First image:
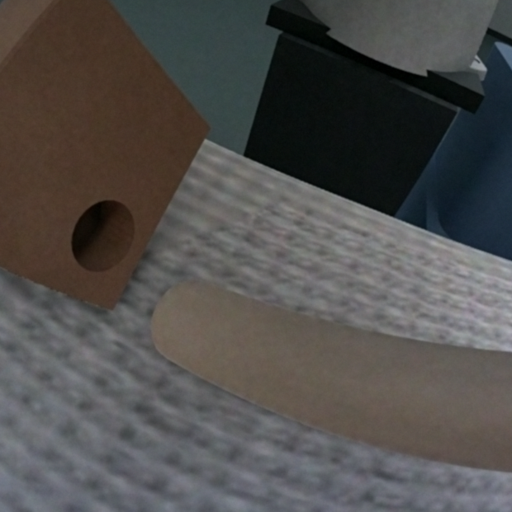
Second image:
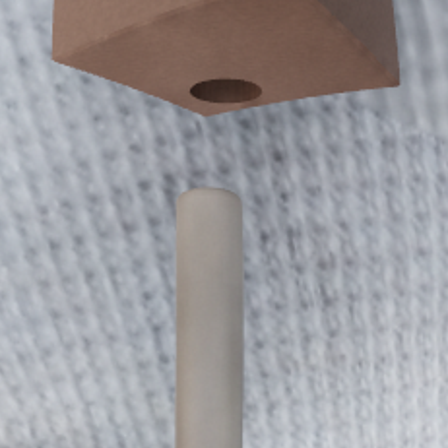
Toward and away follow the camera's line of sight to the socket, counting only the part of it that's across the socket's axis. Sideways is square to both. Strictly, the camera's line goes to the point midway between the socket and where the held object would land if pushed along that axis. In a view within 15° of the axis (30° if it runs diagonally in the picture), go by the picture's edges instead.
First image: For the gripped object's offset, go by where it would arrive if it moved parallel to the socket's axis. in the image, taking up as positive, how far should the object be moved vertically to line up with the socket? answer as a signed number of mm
+6 mm

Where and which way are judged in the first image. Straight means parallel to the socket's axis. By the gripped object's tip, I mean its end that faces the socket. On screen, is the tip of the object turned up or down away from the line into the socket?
down

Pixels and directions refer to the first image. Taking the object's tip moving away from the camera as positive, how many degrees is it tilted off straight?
8°

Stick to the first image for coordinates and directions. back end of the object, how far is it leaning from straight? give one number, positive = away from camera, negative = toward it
-8°

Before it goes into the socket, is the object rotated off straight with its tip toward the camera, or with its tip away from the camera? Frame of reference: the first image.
It's rotated with its tip away from the camera.
